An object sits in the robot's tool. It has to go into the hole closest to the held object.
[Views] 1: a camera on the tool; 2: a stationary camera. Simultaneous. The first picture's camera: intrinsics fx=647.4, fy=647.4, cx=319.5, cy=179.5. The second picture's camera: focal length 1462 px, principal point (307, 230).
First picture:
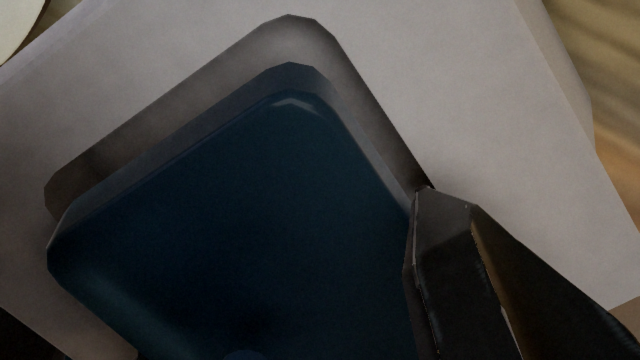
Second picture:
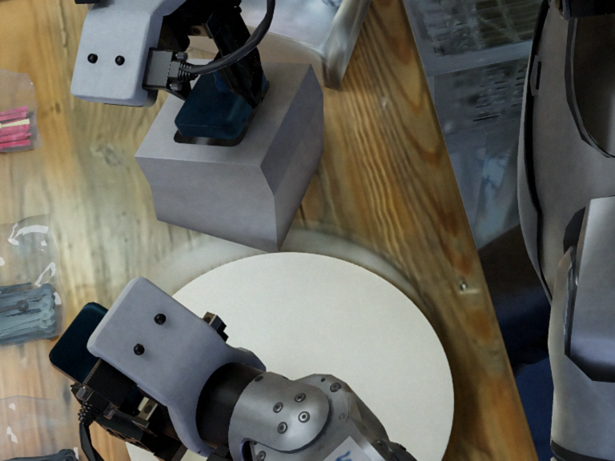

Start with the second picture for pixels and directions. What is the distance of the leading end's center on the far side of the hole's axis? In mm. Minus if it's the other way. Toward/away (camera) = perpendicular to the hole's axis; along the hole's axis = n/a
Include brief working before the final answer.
The second picture: leading end at (224, 104), hole at (223, 108)
The first picture: leading end at (291, 271), hole at (292, 249)
Let g be the gap along the axis, d the offset away from the second picture's camera, and s the offset to the right in the second picture
s ≈ 2.3 mm
In the second picture it looks 2.3 mm out along the axis: 0.77 g + 0.64 d = 2.3
In the first picture it looks -0.1 mm across the axis (right is positive): 0.97 d - 0.23 s = -0.1
Solving: g = 2.6 mm, d = 0.4 mm
So: 0.4
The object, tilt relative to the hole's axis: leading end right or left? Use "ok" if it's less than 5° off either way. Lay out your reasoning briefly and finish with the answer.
Leading end at (224, 104)
20 mm back along its center line: (213, 82)
If it were straight, that would be at (214, 82)
The difference has a component of 0.8 px left
At about 1.55 px/mm, that's 0.8 / 1.55 = 0.5 mm
Its back end leans asin(0.5 / 20) = 1° that way, so its leading end points right
So: ok
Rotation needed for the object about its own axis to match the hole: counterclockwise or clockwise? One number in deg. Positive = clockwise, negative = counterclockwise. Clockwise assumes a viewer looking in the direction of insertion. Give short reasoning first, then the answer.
Across its leading end, its midline runs from (195, 102) to (255, 105)
Matched to the hole, that would run from (195, 103) to (255, 105)
So it's rolled about 1° clockwise
So: -1
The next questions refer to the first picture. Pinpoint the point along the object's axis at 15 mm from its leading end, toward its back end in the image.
(293, 339)
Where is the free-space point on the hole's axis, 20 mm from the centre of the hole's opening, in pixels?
(293, 341)
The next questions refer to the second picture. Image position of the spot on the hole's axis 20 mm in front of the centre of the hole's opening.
(212, 87)
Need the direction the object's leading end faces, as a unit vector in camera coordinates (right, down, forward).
[0.32, 0.63, 0.71]
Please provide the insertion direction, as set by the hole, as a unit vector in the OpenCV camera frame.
[0.29, 0.64, 0.71]
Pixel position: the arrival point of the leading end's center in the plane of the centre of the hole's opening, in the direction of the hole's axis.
(226, 107)
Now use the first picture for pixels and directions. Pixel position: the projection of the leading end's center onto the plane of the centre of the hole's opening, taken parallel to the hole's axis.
(291, 260)
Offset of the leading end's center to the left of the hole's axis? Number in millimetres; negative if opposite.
0.1
